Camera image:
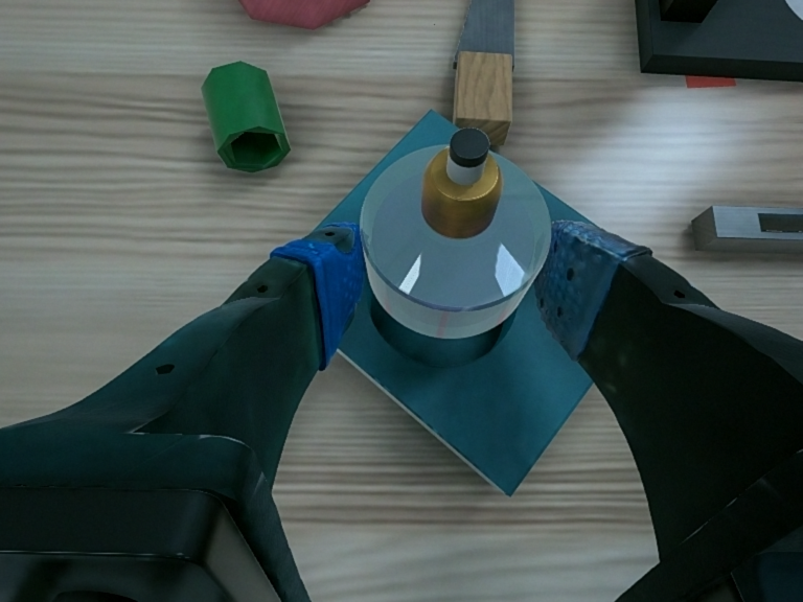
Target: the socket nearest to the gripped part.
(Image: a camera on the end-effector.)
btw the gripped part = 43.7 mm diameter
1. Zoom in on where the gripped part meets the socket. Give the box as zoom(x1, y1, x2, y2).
zoom(240, 30, 640, 430)
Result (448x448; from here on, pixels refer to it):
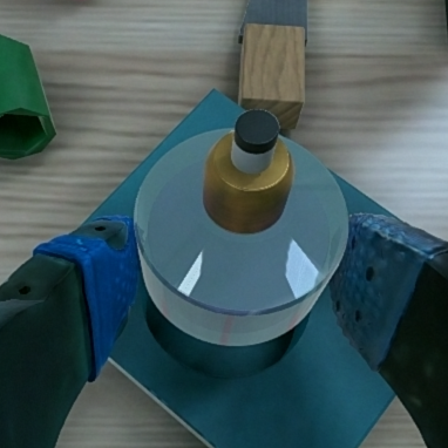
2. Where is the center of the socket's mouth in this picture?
x=226, y=291
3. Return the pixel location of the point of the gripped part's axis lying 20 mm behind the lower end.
x=240, y=217
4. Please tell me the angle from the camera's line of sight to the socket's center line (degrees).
18
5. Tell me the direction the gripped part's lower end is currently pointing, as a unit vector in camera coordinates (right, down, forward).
[0.01, 0.36, 0.93]
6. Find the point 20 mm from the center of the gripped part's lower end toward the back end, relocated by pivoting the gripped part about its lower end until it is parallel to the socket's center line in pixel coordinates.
x=241, y=225
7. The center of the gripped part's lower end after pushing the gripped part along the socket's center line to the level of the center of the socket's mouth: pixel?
x=227, y=278
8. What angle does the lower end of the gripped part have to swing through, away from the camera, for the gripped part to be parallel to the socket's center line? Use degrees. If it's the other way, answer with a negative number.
5
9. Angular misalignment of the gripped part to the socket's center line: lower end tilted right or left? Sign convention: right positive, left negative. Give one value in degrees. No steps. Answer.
2
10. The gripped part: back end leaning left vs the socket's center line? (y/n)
yes
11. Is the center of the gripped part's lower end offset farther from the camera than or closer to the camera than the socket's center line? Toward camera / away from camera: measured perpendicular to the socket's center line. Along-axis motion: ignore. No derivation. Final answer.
farther
